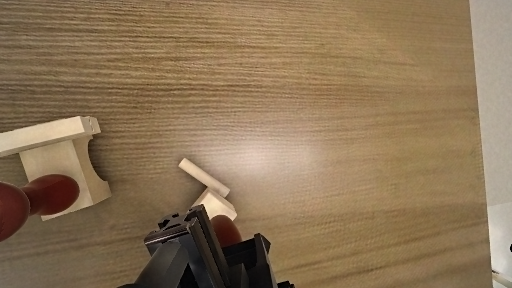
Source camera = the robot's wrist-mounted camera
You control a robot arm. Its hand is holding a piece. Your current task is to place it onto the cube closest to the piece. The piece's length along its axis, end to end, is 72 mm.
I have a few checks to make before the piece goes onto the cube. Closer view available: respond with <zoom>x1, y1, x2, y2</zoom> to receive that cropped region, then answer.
<zoom>150, 170, 260, 280</zoom>
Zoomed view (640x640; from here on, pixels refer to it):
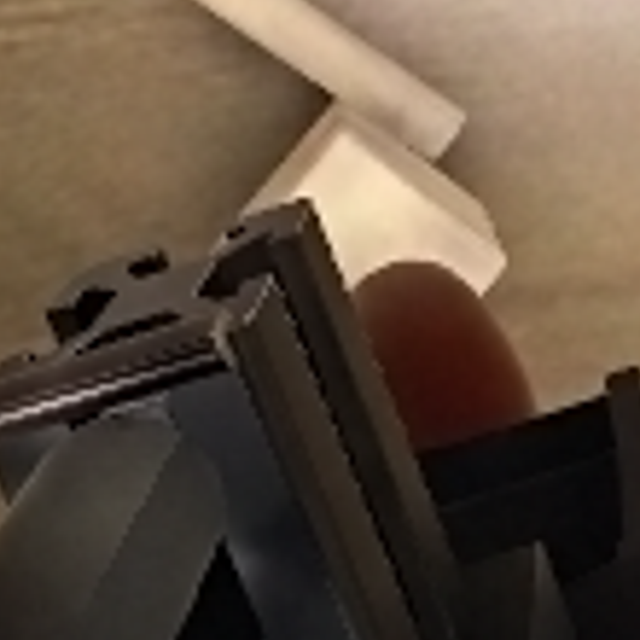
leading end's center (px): (403, 330)
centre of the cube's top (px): (352, 291)
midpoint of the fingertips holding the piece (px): (585, 586)
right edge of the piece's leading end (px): (477, 311)
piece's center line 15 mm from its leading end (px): (431, 391)
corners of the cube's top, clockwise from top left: (341, 130), (510, 261), (363, 452), (183, 323)
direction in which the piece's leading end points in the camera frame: [-0.35, -0.05, 0.93]
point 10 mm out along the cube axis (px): (353, 318)
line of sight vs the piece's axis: 26°
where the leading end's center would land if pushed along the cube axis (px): (394, 277)
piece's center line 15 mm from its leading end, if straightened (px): (412, 382)

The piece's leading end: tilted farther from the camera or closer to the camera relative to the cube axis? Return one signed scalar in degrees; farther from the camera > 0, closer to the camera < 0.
-5

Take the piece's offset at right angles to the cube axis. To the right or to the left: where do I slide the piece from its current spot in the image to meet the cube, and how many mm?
To the left, 5.5 mm

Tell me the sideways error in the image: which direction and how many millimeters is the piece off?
Right, 5.5 mm

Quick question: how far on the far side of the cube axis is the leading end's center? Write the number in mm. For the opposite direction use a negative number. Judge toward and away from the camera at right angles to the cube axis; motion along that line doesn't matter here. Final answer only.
-0.7

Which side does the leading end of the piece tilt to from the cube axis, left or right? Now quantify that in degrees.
7° left

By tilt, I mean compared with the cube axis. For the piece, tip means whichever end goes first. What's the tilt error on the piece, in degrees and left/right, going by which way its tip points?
7° left
